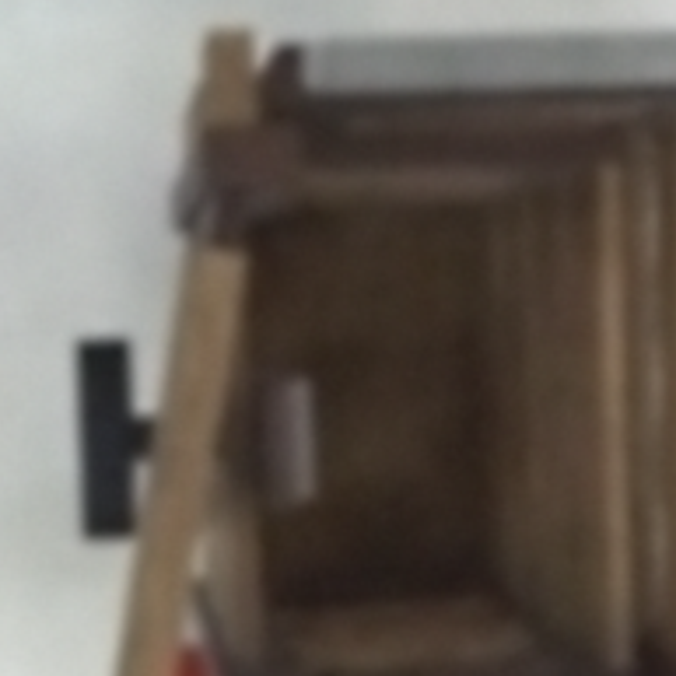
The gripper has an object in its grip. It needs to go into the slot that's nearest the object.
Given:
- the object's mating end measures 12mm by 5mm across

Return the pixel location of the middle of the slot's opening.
[234, 191]

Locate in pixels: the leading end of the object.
[222, 202]

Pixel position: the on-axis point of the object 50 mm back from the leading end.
[182, 446]

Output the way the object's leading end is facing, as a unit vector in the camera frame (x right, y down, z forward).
[0.17, -0.98, -0.08]

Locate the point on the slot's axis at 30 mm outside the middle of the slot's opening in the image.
[241, 340]

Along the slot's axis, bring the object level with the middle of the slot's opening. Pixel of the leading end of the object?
[222, 191]

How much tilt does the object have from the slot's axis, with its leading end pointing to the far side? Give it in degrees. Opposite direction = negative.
1

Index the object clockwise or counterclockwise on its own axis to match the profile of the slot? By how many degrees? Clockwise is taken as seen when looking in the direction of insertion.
Can't tell exactly from this view: probably between 3° counterclockwise and 31° counterclockwise. I'd look again from closer, or from another side.

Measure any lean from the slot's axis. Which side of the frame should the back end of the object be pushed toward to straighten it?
Right

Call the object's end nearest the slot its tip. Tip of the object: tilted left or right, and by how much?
Right by 12°

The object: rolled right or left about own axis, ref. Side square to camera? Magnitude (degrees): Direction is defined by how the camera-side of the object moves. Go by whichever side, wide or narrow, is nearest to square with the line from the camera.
Unclear from this view: probably between 1° left and 27° right. I'd look again from closer, or from another side.

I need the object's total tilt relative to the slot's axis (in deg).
12°
